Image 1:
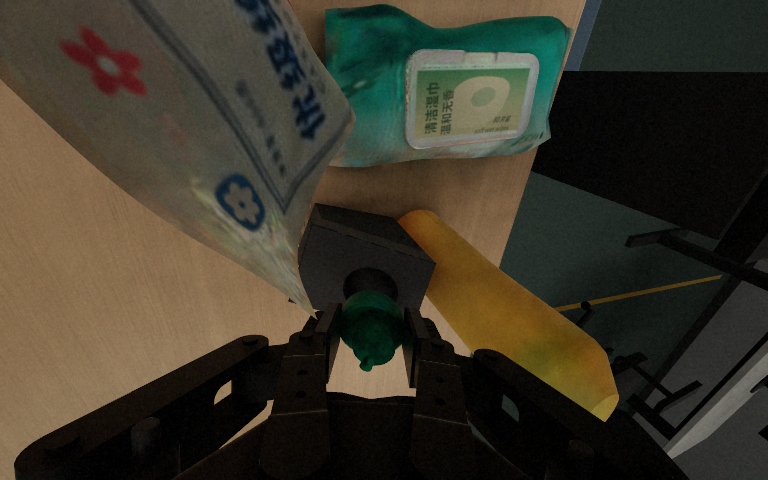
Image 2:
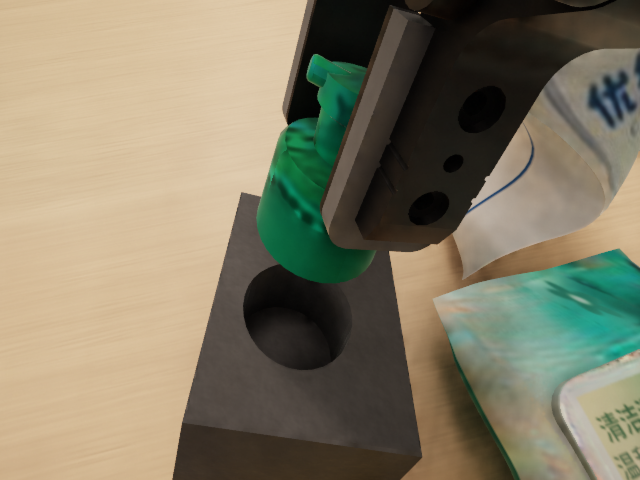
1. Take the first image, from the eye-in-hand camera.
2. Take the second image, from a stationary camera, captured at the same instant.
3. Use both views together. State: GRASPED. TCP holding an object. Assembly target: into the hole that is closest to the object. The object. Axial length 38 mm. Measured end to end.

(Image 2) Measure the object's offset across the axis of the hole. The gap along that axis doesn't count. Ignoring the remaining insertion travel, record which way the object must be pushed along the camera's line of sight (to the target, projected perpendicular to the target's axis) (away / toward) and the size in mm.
Away, 2.8 mm
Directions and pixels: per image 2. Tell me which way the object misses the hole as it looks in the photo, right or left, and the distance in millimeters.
Left, 3.1 millimeters
